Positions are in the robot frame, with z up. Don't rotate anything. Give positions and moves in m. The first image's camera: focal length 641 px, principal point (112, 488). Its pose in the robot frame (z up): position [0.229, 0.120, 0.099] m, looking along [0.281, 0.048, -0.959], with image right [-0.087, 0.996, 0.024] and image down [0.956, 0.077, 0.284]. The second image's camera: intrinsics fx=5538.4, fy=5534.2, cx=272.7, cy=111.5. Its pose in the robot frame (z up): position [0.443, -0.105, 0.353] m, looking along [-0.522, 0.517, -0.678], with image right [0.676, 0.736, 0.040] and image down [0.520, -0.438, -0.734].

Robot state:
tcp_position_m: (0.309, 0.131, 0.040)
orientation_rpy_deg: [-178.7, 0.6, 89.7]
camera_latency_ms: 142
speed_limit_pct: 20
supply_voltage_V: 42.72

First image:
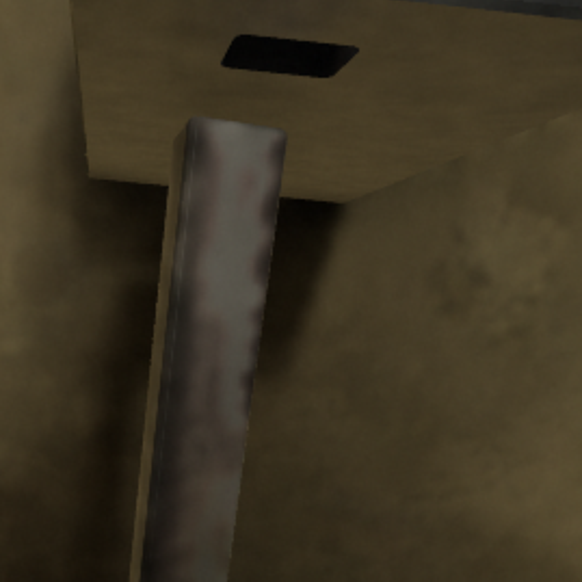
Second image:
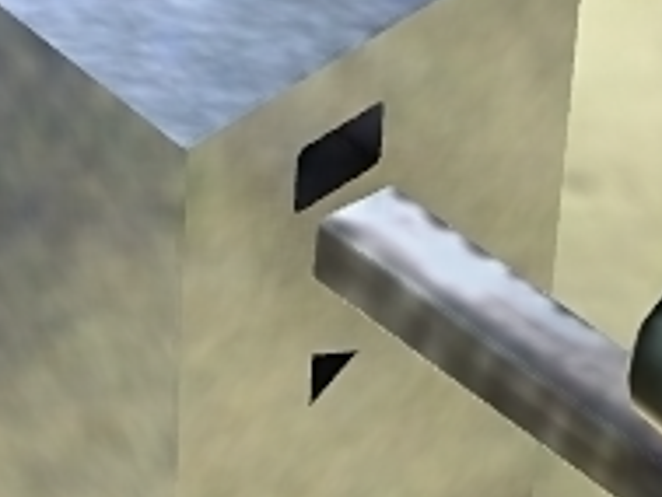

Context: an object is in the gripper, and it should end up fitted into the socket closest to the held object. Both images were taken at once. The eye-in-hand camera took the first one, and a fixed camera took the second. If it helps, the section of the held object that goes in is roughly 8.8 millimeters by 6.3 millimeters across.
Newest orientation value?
[-178.7, 0.6, 89.7]

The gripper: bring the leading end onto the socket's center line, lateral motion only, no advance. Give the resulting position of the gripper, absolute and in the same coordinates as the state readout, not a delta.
(0.309, 0.135, 0.042)
